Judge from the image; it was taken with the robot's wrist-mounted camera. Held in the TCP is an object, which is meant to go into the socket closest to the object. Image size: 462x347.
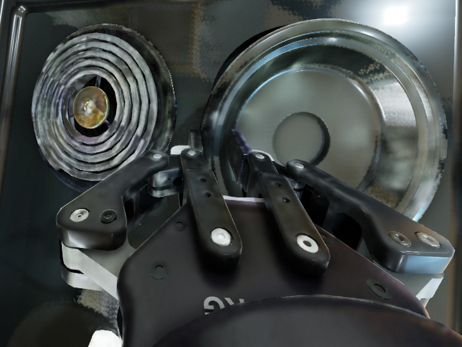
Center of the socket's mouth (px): (293, 105)
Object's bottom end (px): (298, 140)
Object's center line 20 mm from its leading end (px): (312, 146)
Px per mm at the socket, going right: 1.1

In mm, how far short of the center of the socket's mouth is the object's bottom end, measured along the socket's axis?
Hard to tell when looking along the axis: roughly 10 to 36 mm. A side view would help.
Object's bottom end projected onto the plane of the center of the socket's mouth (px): (292, 137)

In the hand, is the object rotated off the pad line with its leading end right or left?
Left

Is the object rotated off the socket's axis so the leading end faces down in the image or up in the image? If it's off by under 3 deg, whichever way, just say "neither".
Up

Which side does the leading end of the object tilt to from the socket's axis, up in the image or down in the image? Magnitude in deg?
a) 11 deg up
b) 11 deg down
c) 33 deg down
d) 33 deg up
a

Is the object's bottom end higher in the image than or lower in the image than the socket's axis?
Lower

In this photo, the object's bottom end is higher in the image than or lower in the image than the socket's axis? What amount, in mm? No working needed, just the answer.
32 mm lower

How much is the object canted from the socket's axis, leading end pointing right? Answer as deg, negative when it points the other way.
-20

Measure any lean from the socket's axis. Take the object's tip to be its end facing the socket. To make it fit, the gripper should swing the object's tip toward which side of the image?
Right
